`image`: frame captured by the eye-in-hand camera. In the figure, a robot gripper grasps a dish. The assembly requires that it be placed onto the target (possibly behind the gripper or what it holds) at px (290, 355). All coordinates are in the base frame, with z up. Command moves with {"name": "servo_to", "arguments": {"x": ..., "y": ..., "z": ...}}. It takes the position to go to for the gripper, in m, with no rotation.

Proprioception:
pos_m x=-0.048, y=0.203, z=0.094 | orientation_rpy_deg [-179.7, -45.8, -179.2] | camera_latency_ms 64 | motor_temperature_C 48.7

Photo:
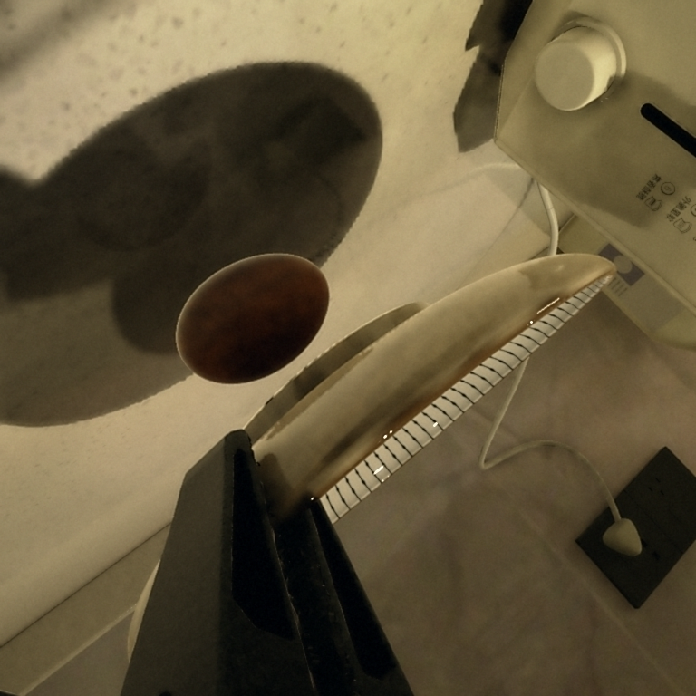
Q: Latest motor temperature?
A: 48.7 C
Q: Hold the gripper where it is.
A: {"name": "servo_to", "arguments": {"x": -0.048, "y": 0.203, "z": 0.094}}
